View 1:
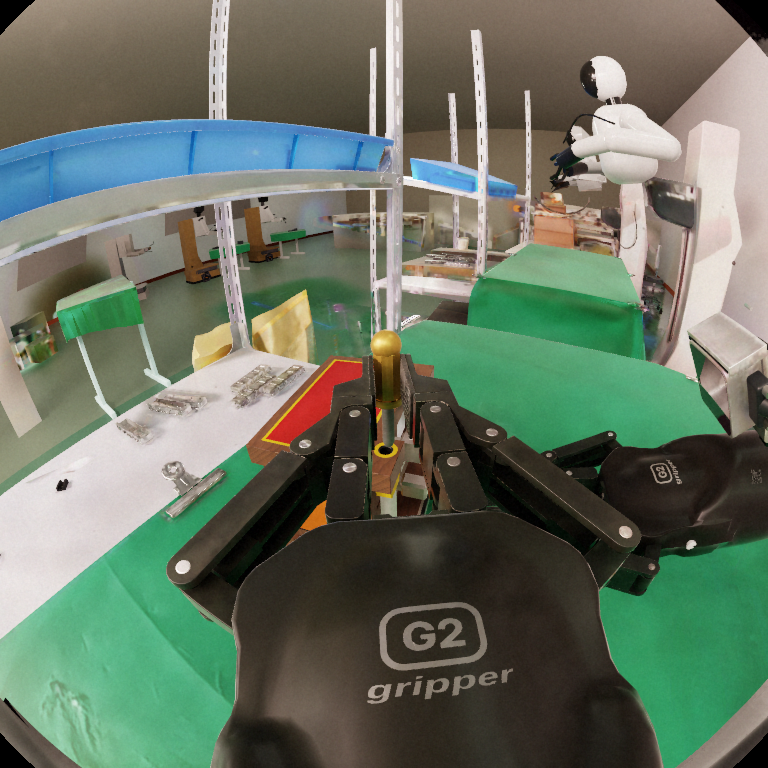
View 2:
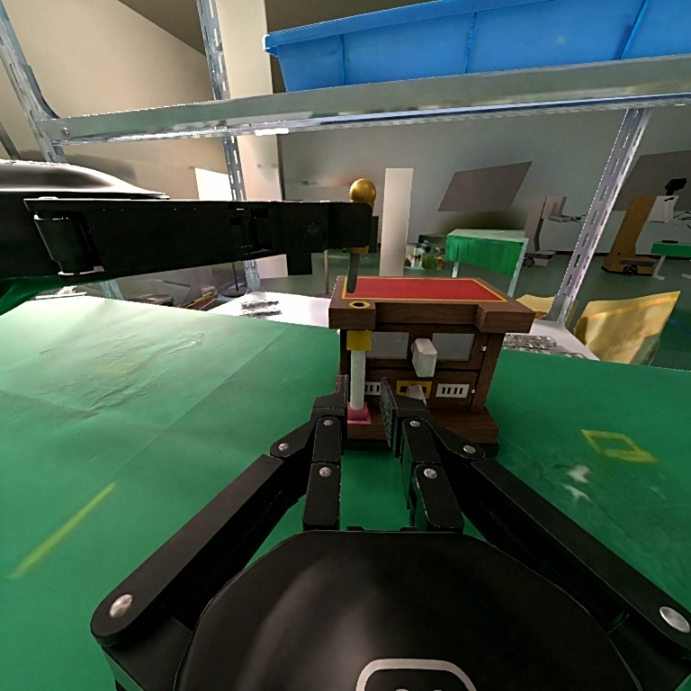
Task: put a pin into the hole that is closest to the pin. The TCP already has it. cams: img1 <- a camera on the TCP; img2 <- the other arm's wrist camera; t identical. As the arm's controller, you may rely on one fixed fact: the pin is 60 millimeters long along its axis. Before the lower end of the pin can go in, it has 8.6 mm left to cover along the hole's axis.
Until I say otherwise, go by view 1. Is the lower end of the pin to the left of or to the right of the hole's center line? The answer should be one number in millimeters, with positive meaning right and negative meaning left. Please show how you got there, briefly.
Lower end at (388, 445), hole at (385, 449)
Gap along the axis ≈ 8.6 mm
Pushed straight in, it lands at (389, 457)
Its miss has a component of 3.2 px right
Scale that way ≈ 1.88 px/mm
Offset = 3.2 / 1.88 = 1.7 mm
Answer: 1.7

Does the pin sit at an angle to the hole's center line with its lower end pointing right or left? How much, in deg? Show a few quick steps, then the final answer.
Lower end at (388, 445)
50 mm back along its center line: (386, 351)
If it were straight, that would be at (385, 356)
The difference has a component of 1.3 px right
At about 2.25 px/mm, that's 1.3 / 2.25 = 0.6 mm
Its tail end leans asin(0.6 / 50) = 1° that way, so its lower end points left
Answer: left, 1 degree

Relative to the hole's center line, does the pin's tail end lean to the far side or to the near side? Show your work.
If it were straight, the pin would be seen about 50° from end-on
It's seen about 57° from end-on
Its tail end leans 57 - 50 = 7° to the far side, so its lower end points to the near side
Answer: far side

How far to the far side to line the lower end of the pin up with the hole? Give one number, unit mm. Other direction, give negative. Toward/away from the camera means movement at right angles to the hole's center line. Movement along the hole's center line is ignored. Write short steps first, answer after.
View 1: lower end at (388, 445), hole at (385, 449)
View 2: lower end at (350, 292), hole at (359, 304)
Let g be the gap along the axis, d the offset away from view 1's camera, and s the offset to the right in view 1
s ≈ 1.7 mm
In view 1 it looks 2.2 mm out along the axis: 0.76 g + 0.65 d = 2.2
In view 2 it looks -5.8 mm across the axis (right is positive): 0.95 d + 0.32 s = -5.8
Solving: g = 8.6 mm, d = -6.7 mm
Answer: 6.7
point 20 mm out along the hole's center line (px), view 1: (384, 419)
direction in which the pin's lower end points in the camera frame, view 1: [0.03, 0.92, 0.39]
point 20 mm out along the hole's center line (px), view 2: (360, 272)
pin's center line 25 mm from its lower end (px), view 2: (355, 249)
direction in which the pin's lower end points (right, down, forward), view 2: [-0.12, 0.89, 0.43]
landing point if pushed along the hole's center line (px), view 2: (350, 306)

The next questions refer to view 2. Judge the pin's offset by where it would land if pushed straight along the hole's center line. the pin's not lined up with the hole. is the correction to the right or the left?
to the right
